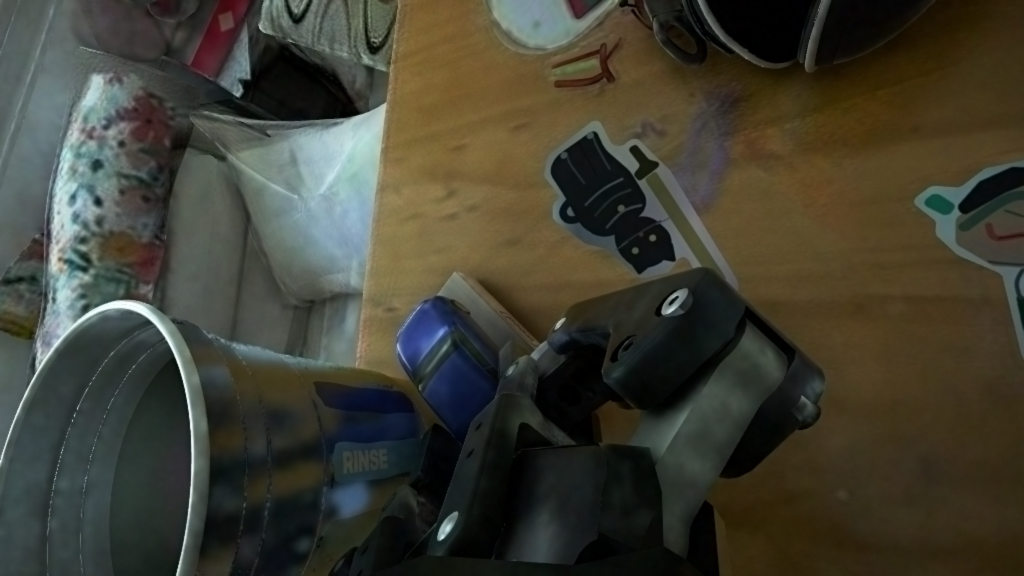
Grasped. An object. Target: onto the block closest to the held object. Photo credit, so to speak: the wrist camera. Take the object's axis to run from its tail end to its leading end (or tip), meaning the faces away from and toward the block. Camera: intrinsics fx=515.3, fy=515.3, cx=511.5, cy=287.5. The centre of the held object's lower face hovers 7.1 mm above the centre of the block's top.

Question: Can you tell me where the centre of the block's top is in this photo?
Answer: [492, 350]

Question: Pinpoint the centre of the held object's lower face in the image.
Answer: [474, 374]

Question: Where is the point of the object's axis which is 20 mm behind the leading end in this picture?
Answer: [443, 372]

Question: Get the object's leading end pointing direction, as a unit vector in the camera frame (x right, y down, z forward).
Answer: [0.48, 0.19, 0.86]

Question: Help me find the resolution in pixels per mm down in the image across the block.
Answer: 2.6

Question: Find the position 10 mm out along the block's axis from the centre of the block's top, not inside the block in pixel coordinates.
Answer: [478, 347]

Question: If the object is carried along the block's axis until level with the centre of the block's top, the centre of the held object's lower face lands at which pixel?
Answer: [484, 375]

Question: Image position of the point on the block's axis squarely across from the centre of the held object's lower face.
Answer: [482, 348]

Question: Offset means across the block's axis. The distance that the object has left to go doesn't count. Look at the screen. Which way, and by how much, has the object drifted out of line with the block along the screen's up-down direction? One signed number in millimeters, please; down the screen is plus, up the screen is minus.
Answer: +10.1 mm

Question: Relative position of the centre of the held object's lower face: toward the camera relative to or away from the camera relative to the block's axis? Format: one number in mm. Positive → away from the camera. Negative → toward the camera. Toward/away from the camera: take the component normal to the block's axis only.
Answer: 1.5

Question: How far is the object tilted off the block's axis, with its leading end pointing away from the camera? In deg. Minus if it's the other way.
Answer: 0

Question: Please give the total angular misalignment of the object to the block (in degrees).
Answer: 1 degree
